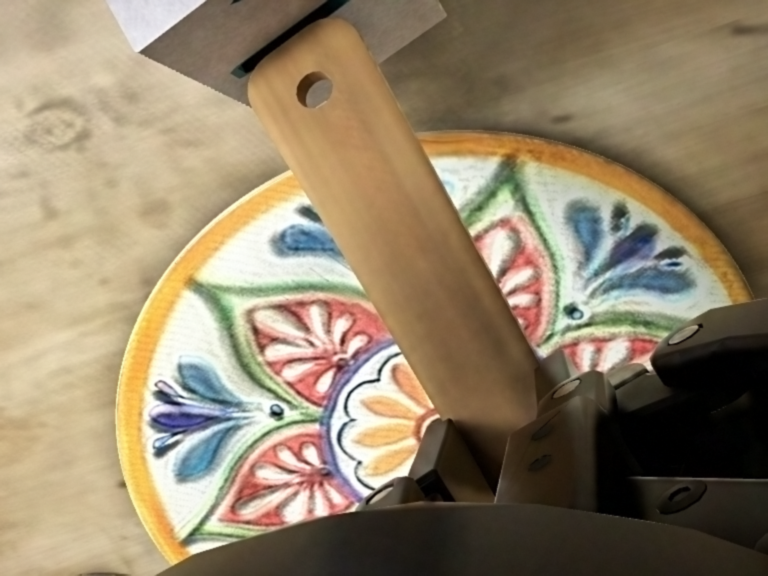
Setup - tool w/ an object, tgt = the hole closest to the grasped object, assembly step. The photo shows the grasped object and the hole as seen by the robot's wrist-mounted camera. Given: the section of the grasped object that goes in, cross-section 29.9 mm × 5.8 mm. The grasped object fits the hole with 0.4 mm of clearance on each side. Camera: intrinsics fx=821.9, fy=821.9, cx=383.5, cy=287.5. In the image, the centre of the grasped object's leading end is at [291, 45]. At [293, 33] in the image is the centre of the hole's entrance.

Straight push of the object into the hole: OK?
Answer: No. Swing the object's tail end 7° farther from the camera, pivoting on its leading end. Move the object 1.9 mm right. Then slide it straight in.
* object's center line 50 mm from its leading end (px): [393, 224]
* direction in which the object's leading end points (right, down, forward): [-0.47, -0.85, 0.23]
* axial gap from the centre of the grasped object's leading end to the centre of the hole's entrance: 2.1 mm
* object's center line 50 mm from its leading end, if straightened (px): [398, 227]
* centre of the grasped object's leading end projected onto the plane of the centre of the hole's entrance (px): [286, 37]
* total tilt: 7°
